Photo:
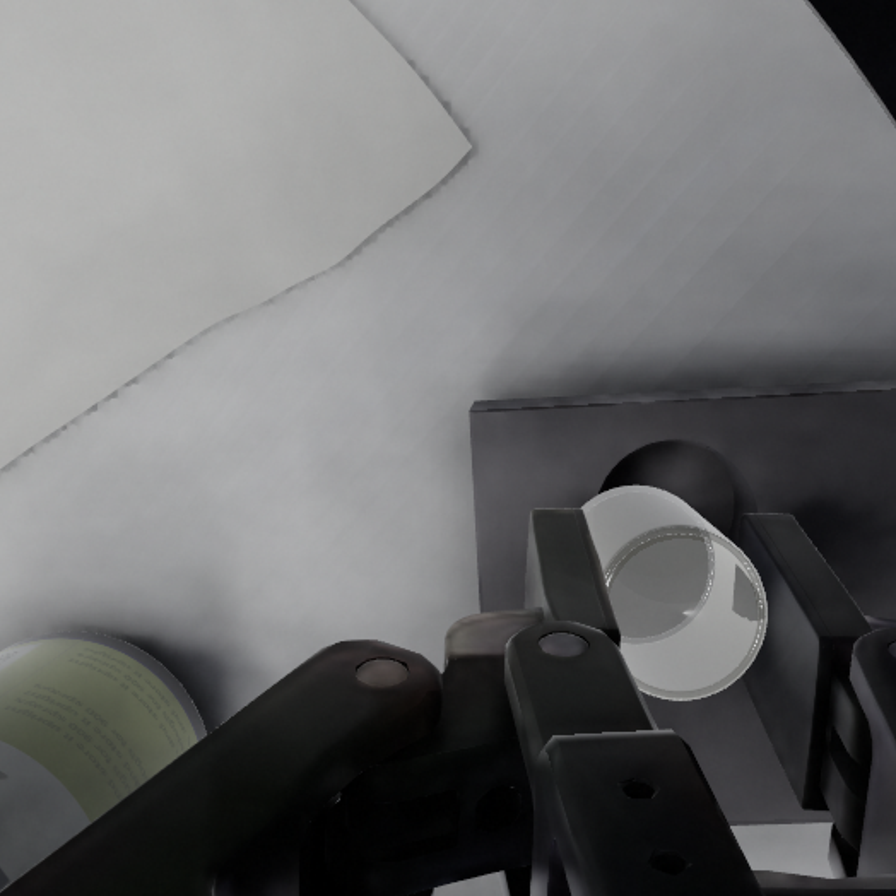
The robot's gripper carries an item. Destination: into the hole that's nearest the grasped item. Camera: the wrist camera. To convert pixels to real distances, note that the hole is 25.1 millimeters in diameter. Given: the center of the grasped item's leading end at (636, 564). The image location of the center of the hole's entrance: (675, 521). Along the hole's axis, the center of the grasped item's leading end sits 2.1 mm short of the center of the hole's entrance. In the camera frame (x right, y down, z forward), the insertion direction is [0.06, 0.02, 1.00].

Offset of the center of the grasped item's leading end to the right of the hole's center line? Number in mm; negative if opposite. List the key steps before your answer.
Leading end at (636, 564), hole at (675, 521)
Gap along the axis ≈ 2.1 mm
Pushed straight in, it lands at (634, 562)
Its miss has a component of 41.0 px left
Scale that way ≈ 6.56 px/mm
Offset = 41.0 / 6.56 = 6.2 mm
Answer: -6.2
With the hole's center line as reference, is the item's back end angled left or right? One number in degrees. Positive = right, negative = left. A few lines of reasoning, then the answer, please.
Leading end at (636, 564)
30 mm back along its center line: (674, 606)
If it were straight, that would be at (659, 608)
The difference has a component of 14.8 px right
At about 7.9 px/mm, that's 14.8 / 7.9 = 1.9 mm
Its back end leans asin(1.9 / 30) = 4° that way, so its leading end points left
Answer: 4
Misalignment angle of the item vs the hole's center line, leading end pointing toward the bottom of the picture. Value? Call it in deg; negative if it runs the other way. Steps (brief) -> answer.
Leading end at (636, 564)
30 mm back along its center line: (674, 606)
If it were straight, that would be at (659, 608)
The difference has a component of 1.4 px toward the top of the picture
At about 7.86 px/mm, that's 1.4 / 7.86 = 0.2 mm
Its back end leans asin(0.2 / 30) = 0° that way
Answer: 0
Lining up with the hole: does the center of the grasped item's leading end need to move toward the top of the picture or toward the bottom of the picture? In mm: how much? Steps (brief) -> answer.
Leading end at (636, 564), hole at (675, 521)
Gap along the axis ≈ 2.1 mm
Pushed straight in, it lands at (634, 562)
Its miss has a component of 40.6 px toward the bottom of the picture
Scale that way ≈ 6.52 px/mm
Offset = 40.6 / 6.52 = 6.2 mm
Answer: 6.2 mm up
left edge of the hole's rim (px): (593, 521)
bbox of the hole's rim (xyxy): [593, 440, 758, 603]
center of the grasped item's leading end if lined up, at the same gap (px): (677, 523)
